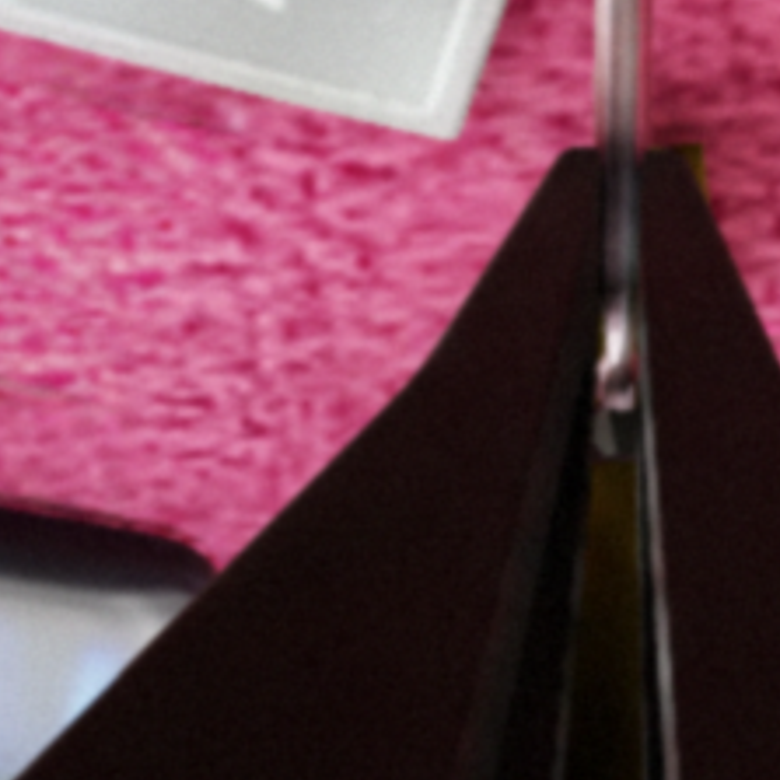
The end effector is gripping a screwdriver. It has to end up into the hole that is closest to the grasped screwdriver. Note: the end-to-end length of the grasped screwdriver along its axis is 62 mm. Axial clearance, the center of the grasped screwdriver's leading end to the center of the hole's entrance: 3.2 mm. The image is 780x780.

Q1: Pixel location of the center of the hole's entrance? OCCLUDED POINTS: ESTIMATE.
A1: [621, 427]
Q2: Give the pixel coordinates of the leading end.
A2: [620, 398]
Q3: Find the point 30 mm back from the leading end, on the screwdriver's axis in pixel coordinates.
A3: [621, 76]
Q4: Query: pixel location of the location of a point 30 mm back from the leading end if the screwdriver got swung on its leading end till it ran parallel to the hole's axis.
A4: [568, 137]
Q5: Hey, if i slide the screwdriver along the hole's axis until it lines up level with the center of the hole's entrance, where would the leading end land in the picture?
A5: [624, 422]
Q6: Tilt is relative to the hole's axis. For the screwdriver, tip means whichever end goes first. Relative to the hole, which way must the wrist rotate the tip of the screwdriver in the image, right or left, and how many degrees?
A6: Right, 10 degrees
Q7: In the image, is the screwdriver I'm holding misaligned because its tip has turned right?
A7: No
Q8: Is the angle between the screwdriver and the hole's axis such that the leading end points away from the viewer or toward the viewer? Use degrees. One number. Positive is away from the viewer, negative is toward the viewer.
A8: -13
